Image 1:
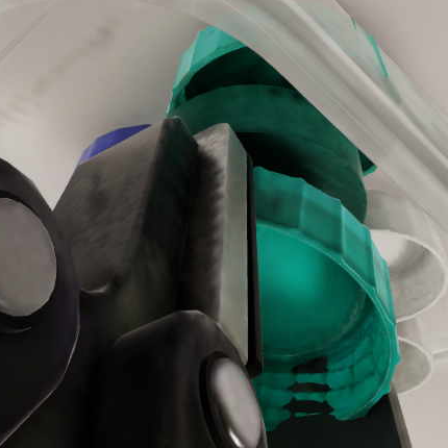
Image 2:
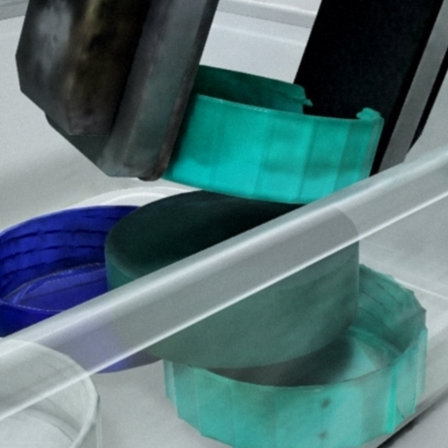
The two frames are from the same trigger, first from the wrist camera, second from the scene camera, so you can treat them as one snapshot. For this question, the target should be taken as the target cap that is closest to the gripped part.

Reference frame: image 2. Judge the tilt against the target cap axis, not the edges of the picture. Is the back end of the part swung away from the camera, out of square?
Yes
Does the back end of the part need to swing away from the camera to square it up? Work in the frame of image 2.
No
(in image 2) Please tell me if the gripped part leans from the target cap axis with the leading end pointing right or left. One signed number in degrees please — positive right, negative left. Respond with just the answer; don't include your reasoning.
-13
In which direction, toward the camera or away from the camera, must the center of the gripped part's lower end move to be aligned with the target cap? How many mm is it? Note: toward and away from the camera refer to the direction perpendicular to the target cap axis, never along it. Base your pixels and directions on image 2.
Away, 0.1 mm
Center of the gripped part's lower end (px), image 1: x=253, y=269
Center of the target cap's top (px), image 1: x=253, y=211
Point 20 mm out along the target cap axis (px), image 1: x=254, y=327
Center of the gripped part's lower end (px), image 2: x=227, y=168
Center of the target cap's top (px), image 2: x=232, y=235
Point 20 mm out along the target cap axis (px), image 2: x=228, y=106
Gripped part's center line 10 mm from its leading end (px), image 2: x=241, y=100
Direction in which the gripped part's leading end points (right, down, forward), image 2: [-0.20, 0.95, 0.22]
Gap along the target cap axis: 10.7 mm
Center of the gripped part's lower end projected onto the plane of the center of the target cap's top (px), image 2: x=230, y=235
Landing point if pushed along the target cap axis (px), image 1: x=253, y=212
